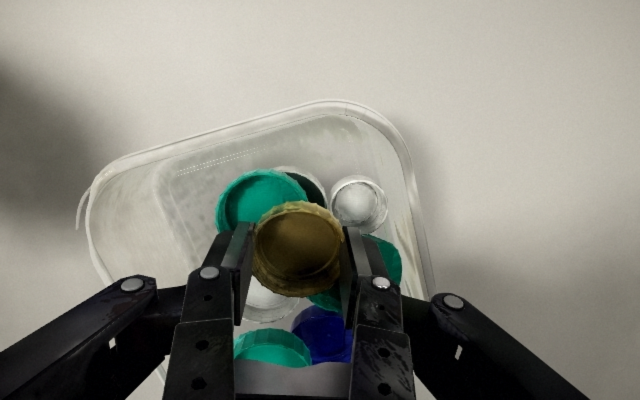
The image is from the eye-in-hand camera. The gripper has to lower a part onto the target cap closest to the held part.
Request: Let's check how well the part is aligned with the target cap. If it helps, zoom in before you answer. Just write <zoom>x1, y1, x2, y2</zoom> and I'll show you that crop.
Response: <zoom>140, 90, 420, 370</zoom>
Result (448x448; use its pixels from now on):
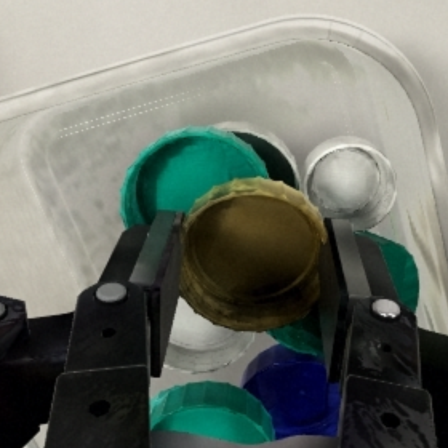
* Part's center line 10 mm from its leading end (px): (253, 263)
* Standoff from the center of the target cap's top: 2 mm
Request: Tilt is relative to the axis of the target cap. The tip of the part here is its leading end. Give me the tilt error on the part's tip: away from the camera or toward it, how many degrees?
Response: Toward the camera, 3°
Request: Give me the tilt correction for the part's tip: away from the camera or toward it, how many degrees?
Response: Away from the camera, 3°
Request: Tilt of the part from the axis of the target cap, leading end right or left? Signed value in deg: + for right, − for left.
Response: -1
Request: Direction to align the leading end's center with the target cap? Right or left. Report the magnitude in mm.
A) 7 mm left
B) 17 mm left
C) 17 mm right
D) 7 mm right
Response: B
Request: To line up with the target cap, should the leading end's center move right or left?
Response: Left
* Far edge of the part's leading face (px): (241, 306)
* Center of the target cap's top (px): (196, 207)
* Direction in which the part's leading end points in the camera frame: [-0.04, -0.36, 0.93]
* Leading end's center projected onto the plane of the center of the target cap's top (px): (254, 241)
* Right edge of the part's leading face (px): (326, 255)
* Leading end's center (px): (254, 244)
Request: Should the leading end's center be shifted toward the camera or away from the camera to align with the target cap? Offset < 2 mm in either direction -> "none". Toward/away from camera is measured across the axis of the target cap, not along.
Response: Toward
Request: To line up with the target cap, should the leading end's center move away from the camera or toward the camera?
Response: Toward
